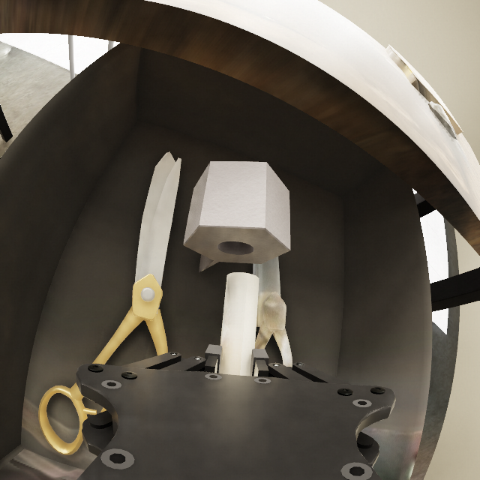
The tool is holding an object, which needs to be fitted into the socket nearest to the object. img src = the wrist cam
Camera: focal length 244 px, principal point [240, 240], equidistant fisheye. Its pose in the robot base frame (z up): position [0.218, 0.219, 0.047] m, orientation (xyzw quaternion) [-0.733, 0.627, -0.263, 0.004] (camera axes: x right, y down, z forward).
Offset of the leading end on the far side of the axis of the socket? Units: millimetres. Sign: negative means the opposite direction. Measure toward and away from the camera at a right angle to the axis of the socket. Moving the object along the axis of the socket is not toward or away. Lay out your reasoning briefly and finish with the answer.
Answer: Leading end at [243, 277], socket at [235, 248]
Gap along the axis ≈ 15.7 mm
Pushed straight in, it lands at [244, 251]
Its miss has a component of 2.3 px further from the camera
Scale that way ≈ 0.61 px/mm
Offset = 2.3 / 0.61 = 3.8 mm
So: +3.8
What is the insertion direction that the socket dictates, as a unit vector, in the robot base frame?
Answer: [1.00, 0.00, 0.00]
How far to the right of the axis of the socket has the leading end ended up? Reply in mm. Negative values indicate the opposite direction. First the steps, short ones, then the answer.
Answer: Leading end at [243, 277], socket at [235, 248]
Gap along the axis ≈ 15.7 mm
Pushed straight in, it lands at [244, 251]
Its miss has a component of 9.5 px to the right
Scale that way ≈ 1.72 px/mm
Offset = 9.5 / 1.72 = 5.5 mm
So: +5.5
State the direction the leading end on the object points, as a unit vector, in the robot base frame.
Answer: [1.00, -0.03, -0.04]
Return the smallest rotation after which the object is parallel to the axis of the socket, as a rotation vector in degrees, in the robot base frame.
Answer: [0, -2, 1]
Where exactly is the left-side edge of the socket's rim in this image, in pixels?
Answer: [217, 247]
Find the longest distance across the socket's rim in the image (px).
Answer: 37
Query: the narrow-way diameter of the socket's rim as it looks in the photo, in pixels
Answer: 13
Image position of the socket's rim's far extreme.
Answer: [235, 254]
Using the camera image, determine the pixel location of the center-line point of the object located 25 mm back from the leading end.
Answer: [239, 321]
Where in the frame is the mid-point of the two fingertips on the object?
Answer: [235, 361]
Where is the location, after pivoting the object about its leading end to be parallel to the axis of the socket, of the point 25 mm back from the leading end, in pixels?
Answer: [239, 321]
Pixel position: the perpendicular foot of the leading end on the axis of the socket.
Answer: [233, 274]
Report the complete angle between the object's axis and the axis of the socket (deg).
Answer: 3
